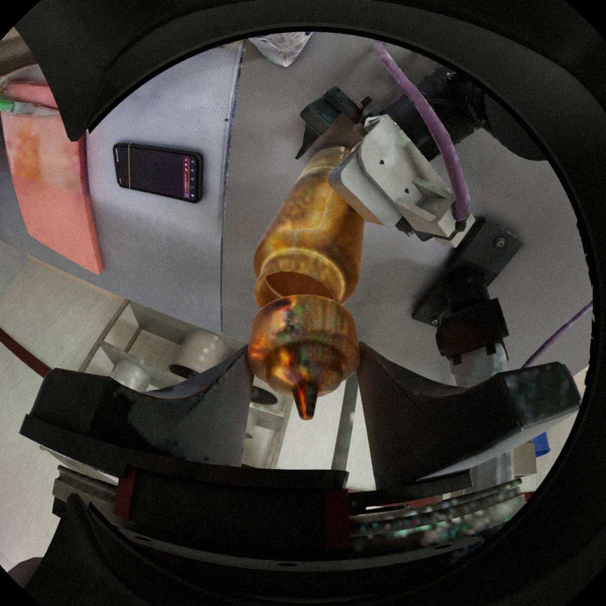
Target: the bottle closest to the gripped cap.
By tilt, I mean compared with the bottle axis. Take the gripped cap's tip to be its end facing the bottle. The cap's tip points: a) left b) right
a
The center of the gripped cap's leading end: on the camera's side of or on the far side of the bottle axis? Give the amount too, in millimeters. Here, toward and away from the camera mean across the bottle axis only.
Far side, 0.4 mm
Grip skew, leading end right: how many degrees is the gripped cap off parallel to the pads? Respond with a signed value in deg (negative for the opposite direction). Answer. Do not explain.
-1
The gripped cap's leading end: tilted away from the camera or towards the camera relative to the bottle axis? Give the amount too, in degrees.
Away, 6°
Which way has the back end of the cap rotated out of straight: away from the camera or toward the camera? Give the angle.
Toward the camera, 6°
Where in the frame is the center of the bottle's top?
[294, 303]
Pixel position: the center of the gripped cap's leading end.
[303, 332]
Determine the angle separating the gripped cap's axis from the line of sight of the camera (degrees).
50°
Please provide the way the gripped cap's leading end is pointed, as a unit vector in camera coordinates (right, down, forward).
[-0.02, -0.69, 0.72]
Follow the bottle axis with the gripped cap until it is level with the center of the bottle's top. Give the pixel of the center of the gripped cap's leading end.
[309, 308]
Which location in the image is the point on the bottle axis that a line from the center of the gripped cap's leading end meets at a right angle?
[287, 327]
